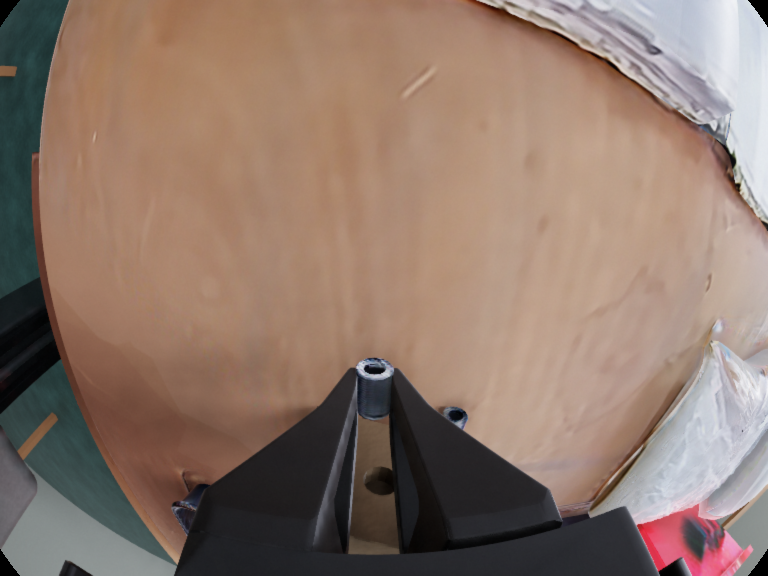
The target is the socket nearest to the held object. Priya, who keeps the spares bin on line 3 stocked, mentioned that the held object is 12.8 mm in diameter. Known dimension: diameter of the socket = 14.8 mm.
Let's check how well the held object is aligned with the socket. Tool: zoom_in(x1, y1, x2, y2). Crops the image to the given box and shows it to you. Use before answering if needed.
zoom_in(280, 320, 470, 510)
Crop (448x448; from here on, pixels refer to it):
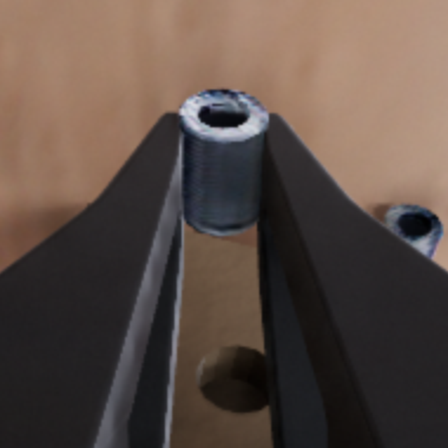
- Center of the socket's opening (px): (238, 378)
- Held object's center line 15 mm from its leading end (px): (222, 132)
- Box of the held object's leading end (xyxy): [179, 182, 262, 238]
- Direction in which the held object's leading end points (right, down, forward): [-0.03, 0.93, 0.36]
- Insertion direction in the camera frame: [-0.14, 0.92, 0.37]
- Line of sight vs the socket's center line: 35 deg
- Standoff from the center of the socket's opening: 32.1 mm
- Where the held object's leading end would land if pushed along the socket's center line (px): (198, 333)
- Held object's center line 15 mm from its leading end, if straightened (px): (234, 133)
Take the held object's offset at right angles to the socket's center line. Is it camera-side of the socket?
No.
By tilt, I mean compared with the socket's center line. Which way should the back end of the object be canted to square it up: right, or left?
It should be canted right.
